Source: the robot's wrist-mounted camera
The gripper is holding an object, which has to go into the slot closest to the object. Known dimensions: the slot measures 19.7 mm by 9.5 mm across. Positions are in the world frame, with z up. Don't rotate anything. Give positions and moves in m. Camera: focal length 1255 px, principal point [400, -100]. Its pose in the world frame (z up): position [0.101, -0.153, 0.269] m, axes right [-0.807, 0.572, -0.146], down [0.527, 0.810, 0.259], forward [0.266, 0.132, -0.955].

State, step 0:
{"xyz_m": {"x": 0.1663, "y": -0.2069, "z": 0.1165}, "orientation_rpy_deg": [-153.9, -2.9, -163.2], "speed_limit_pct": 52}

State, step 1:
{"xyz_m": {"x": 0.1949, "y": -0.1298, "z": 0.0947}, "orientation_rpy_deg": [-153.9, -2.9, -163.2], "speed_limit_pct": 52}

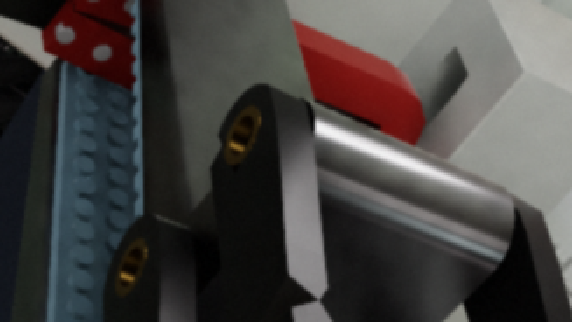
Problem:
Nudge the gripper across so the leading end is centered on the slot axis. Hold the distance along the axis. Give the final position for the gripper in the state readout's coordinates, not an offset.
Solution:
{"x": 0.1896, "y": -0.1331, "z": 0.0918}
